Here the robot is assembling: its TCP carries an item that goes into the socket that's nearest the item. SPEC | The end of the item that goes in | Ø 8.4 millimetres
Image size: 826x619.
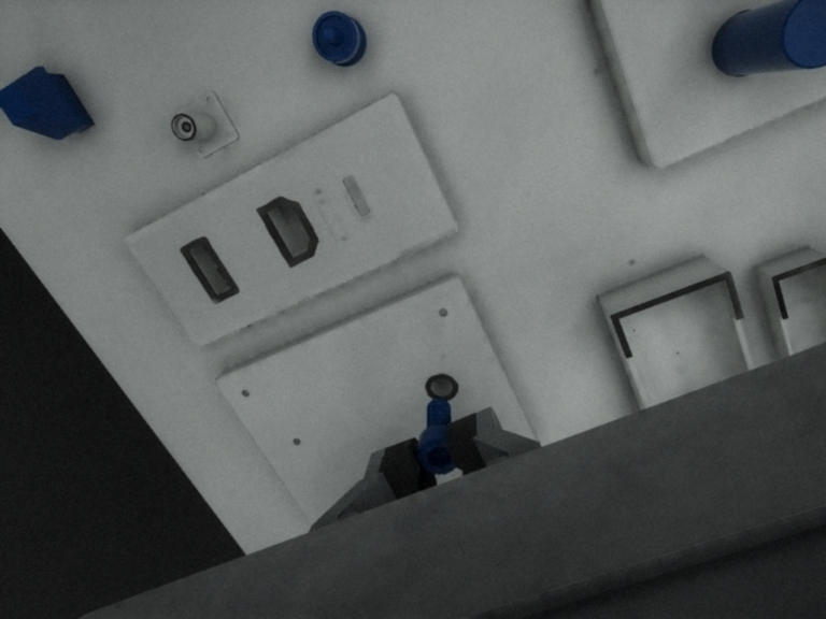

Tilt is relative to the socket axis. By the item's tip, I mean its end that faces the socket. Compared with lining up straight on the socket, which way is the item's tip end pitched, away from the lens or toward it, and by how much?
Away from the lens, 2°
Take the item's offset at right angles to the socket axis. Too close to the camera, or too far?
Too close.
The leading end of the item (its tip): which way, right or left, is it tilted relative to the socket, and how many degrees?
Left, 3°
